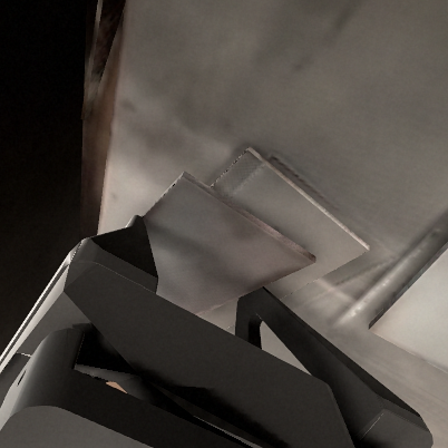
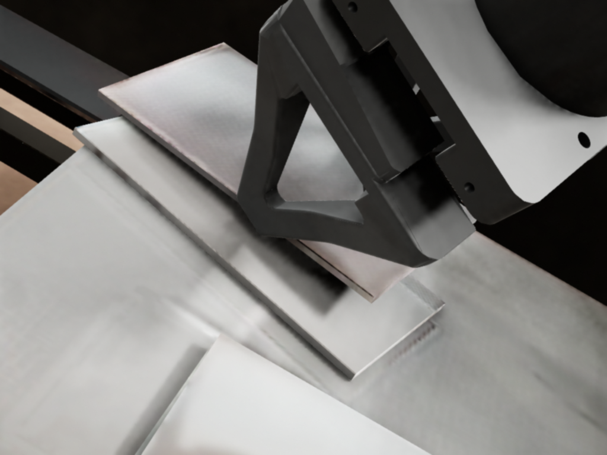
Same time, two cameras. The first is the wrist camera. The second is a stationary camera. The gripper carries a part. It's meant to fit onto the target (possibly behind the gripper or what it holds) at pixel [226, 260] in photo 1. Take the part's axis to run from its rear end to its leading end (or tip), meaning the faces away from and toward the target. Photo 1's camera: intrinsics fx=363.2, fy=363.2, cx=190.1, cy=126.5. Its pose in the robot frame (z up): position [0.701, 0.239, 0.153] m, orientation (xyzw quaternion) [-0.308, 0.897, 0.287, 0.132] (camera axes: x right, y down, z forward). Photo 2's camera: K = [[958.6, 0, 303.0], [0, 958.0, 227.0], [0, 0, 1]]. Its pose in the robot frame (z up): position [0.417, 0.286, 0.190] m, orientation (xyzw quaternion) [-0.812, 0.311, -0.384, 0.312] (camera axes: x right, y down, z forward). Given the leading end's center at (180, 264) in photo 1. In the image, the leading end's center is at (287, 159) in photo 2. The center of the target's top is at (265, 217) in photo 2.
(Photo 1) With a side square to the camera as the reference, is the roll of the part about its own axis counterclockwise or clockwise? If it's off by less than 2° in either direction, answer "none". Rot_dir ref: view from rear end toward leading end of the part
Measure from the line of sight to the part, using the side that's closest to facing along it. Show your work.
Across its leading end, its midline runs from (126, 231) to (232, 296)
Square to the camera, that would run from (122, 240) to (241, 288)
So it's rolled about 19° clockwise
Answer: Clockwise
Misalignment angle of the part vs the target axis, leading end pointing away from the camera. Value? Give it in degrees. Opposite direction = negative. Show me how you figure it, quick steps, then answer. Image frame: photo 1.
If it were straight, the part would be seen about 54° from end-on
It's seen about 62° from end-on
Its rear end leans 62 - 54 = 8° away from the camera, so its leading end points toward the camera
Answer: -8
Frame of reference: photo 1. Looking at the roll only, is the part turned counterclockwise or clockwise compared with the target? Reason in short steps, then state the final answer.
Across its leading end, its midline runs from (126, 231) to (232, 296)
Matched to the target, that would run from (126, 231) to (233, 295)
So it's rolled about 2° clockwise
Answer: Clockwise
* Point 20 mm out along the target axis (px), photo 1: (211, 293)
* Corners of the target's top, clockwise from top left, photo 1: (247, 148), (370, 251), (212, 337), (131, 266)
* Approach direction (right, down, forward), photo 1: [0.41, -0.43, 0.80]
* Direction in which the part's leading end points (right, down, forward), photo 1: [0.30, -0.60, 0.74]
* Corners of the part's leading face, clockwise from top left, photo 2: (97, 96), (222, 48), (475, 221), (370, 304)
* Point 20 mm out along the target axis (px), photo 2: (292, 168)
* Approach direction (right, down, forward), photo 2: [-0.43, 0.74, 0.51]
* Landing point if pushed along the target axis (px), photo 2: (272, 187)
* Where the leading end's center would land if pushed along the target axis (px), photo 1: (190, 247)
